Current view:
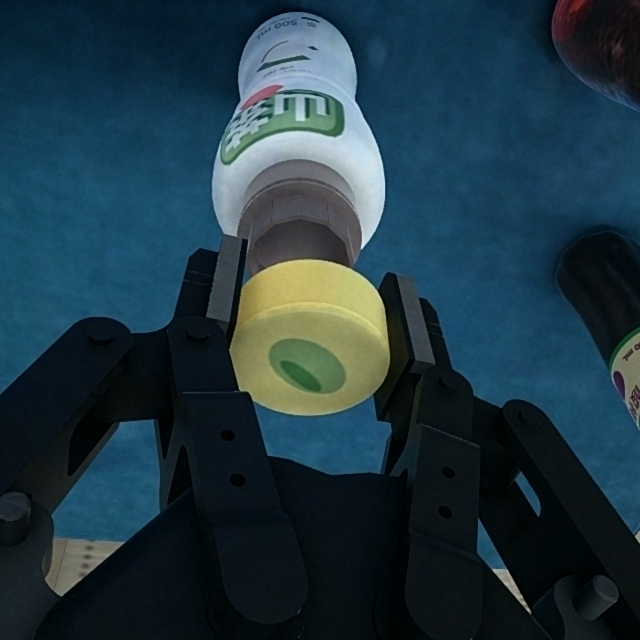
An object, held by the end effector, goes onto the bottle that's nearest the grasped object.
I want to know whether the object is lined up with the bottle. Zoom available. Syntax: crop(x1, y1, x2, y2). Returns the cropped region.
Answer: crop(180, 140, 530, 490)
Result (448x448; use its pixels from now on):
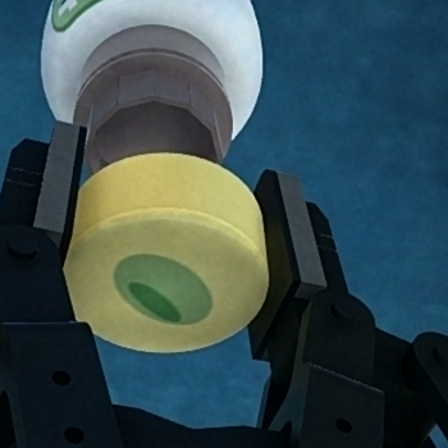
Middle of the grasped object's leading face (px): x=164, y=226
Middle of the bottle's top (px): x=153, y=158
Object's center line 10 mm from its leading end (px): x=164, y=260
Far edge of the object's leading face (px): x=166, y=291
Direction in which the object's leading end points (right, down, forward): [0.00, -0.69, 0.72]
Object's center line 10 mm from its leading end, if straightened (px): x=165, y=255
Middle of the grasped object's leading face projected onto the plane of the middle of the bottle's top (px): x=162, y=137
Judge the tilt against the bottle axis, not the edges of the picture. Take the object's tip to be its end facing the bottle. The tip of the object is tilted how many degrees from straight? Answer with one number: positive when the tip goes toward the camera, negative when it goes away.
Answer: +8°
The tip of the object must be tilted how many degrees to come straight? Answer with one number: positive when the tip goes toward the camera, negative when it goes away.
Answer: -8°
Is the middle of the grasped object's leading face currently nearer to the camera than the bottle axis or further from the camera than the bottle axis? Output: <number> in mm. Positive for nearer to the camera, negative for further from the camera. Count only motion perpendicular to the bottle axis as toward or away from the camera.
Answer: 6.1
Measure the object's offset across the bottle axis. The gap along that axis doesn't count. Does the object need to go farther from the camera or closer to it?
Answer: Farther from the camera, by 6.1 mm.
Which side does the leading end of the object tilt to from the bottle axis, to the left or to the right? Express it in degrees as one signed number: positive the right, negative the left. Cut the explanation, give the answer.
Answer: 2
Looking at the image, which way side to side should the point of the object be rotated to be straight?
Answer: Left
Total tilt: 8°
